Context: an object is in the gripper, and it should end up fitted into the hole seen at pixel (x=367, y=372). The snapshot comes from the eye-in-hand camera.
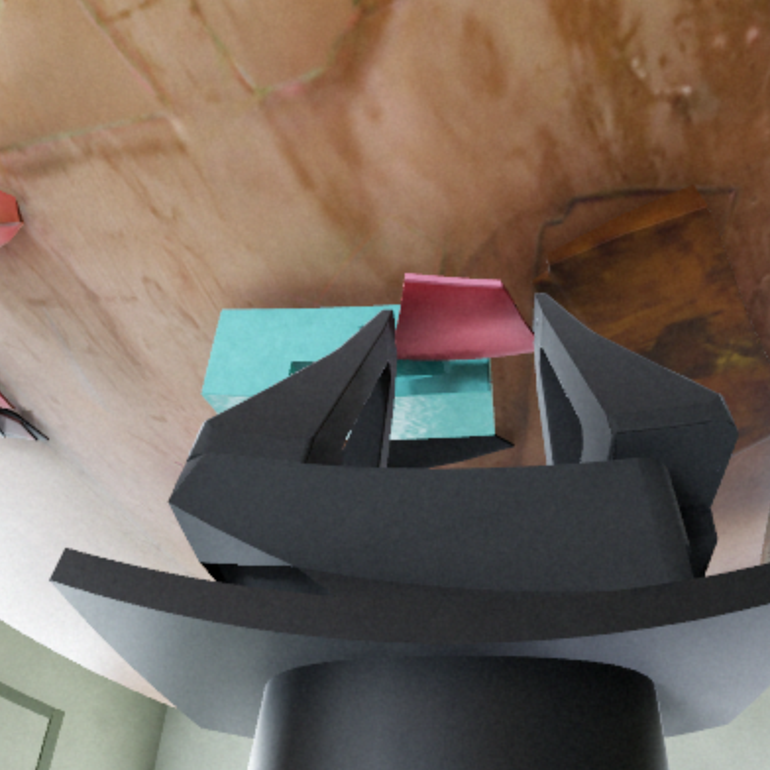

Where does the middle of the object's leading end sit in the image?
(466, 356)
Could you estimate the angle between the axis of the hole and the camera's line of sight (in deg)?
30.9
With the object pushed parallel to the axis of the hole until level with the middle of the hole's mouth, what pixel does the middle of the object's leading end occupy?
(468, 363)
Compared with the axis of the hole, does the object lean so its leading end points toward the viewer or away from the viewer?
away
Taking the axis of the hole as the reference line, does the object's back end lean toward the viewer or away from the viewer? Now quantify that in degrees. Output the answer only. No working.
10.6 degrees toward
